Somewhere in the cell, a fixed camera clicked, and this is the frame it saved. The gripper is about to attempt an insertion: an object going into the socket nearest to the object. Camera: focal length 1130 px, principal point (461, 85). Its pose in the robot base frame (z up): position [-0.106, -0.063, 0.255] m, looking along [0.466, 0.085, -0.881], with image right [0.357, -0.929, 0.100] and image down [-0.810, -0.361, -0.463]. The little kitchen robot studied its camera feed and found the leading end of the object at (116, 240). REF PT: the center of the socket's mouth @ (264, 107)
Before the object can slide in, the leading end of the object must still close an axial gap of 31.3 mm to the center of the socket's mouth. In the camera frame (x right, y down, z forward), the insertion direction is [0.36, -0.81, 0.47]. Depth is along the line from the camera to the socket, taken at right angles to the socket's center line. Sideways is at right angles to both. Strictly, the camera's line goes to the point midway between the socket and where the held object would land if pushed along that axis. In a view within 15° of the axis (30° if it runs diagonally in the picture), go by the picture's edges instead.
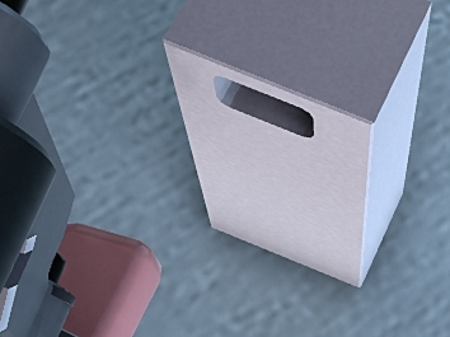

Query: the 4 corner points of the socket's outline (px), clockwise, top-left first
(211, 72), (313, 112), (314, 141), (217, 102)
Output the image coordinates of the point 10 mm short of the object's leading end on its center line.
(86, 296)
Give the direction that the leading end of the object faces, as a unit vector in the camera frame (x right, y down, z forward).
[0.30, -0.79, 0.53]
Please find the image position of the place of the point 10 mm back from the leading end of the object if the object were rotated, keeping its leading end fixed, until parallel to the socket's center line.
(84, 296)
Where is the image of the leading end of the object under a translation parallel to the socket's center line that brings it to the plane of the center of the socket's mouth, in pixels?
(207, 81)
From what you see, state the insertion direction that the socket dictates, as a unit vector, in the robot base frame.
[1.00, 0.00, 0.00]
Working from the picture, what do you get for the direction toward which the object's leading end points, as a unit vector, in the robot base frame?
[1.00, 0.05, -0.07]
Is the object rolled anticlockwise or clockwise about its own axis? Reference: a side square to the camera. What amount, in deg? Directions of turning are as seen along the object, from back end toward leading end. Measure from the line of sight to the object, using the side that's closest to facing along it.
27° anticlockwise
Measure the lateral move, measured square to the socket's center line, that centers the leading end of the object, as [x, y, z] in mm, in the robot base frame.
[0.0, -10.5, -1.5]
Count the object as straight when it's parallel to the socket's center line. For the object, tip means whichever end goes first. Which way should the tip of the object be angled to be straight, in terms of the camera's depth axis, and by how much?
Toward the camera, 5°
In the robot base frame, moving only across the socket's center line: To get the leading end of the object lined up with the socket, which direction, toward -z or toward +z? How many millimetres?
1.5 mm -z
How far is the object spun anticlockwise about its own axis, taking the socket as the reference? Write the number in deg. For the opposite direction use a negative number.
9
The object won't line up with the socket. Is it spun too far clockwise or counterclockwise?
It's spun 9° too far counterclockwise.
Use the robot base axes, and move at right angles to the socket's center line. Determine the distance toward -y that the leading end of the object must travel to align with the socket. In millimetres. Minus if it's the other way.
10.5
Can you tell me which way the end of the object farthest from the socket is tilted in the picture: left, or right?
Right
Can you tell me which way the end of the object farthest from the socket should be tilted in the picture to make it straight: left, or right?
Left
